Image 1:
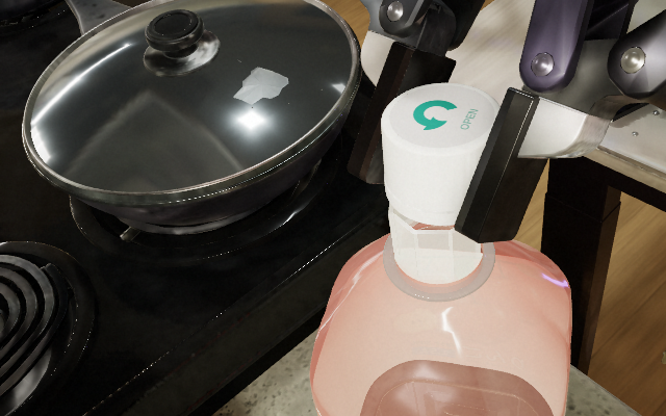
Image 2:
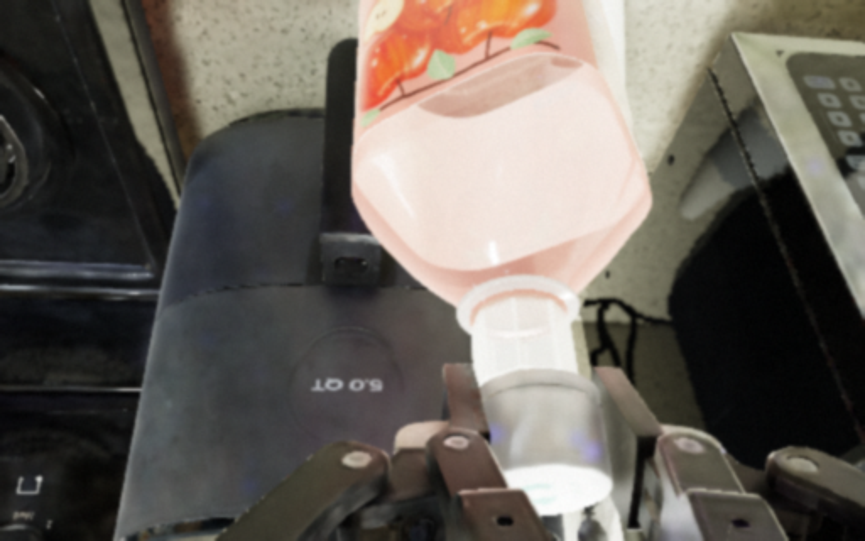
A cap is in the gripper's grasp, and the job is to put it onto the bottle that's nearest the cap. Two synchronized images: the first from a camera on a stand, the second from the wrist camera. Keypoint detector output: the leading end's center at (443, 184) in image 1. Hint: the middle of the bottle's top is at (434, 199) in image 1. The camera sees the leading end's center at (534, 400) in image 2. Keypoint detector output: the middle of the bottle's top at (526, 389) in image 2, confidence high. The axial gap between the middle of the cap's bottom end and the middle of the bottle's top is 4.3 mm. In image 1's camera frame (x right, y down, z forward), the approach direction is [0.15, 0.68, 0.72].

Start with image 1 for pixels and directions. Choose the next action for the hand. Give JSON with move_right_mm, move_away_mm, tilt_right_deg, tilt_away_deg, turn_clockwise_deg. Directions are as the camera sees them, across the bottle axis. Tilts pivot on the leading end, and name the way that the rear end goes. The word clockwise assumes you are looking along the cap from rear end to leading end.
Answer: {"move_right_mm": -2.6, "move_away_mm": -1.3, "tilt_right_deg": -2, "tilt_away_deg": -4, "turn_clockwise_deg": 0}
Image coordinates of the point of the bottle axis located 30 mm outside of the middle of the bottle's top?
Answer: (428, 114)
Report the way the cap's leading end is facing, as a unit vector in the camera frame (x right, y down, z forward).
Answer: [0.12, 0.73, 0.68]
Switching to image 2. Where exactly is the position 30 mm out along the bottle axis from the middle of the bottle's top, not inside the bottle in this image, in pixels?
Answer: (541, 511)
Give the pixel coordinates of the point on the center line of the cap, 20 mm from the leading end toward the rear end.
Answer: (544, 479)
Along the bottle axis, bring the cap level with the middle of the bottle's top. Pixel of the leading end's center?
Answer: (532, 384)
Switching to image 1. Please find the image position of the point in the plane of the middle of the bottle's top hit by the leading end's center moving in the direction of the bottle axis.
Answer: (443, 195)
